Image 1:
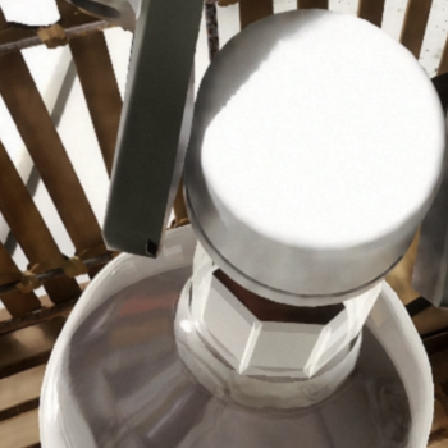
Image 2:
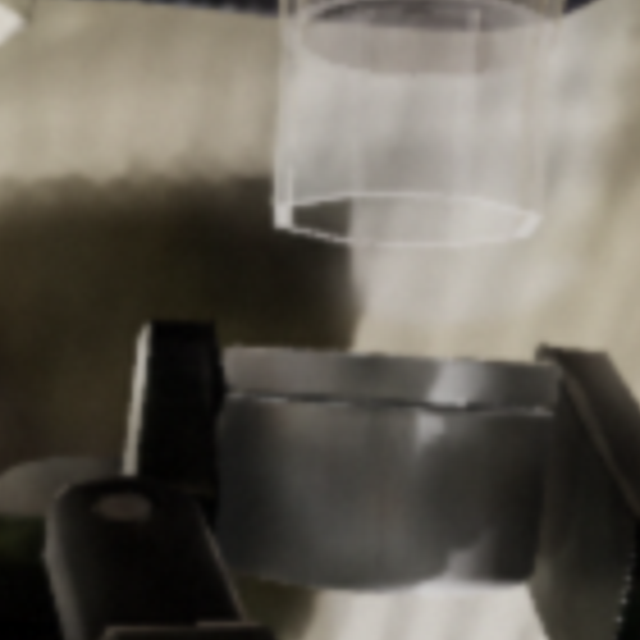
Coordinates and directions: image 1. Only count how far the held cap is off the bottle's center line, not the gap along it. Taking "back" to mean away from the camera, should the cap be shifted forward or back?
forward
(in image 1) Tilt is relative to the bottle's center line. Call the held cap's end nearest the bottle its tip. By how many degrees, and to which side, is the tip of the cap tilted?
2.2° to the left
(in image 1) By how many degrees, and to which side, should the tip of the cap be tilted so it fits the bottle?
2.2° to the right
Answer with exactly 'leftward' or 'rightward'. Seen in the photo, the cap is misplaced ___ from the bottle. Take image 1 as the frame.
leftward
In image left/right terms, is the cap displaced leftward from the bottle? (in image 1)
Yes
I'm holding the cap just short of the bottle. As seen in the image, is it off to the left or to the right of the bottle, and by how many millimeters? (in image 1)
To the left, 1.5 mm
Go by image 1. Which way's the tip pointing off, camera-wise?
Away from the camera.
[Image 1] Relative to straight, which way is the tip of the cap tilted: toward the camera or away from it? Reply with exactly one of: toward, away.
away
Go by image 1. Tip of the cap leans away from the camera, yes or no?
Yes
